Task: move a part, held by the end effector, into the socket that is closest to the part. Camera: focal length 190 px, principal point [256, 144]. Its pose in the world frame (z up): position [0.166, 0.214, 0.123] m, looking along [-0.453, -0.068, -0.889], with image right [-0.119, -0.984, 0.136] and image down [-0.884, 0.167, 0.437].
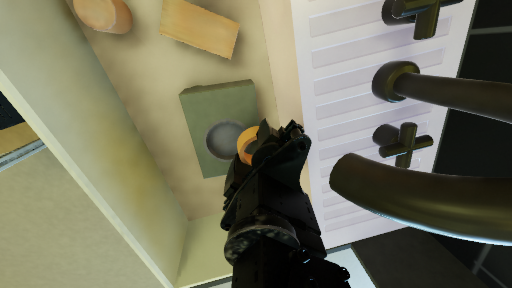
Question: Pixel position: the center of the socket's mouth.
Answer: [227, 141]
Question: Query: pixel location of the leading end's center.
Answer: [256, 142]
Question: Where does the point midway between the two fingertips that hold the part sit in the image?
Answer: [257, 145]
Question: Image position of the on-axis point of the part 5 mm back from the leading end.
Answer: [257, 145]
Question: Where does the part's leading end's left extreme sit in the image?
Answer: [237, 146]
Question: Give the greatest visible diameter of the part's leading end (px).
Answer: 40 px
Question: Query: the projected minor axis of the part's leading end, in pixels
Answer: 31 px
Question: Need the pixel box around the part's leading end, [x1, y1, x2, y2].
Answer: [236, 125, 275, 157]
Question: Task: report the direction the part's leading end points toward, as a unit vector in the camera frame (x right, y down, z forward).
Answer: [-0.22, -0.59, 0.77]
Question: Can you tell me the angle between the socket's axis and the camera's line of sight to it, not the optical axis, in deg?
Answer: 25.2 degrees
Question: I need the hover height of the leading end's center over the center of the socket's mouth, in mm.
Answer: 10 mm
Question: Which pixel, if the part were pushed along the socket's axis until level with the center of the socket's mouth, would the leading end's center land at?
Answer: [255, 138]
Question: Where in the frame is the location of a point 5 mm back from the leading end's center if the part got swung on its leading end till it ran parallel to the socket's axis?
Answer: [257, 144]
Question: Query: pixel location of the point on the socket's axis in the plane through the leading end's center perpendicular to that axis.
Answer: [227, 145]
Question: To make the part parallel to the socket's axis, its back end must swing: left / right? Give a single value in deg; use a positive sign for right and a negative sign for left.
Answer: -3.9
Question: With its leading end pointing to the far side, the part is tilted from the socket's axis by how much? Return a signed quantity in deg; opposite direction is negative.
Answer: -11.6
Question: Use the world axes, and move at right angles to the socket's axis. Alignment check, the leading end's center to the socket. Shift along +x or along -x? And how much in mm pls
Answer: +x, 2 mm
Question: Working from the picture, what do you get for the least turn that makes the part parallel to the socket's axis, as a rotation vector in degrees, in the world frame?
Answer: [-4, 12, 0]
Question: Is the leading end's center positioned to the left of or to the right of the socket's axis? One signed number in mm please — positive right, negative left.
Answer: 29
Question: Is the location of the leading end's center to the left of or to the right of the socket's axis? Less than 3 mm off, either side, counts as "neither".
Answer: Right
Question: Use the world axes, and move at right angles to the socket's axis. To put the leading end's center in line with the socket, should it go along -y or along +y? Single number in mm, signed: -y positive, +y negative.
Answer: -29
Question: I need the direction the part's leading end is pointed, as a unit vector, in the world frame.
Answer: [0.20, 0.07, -0.98]
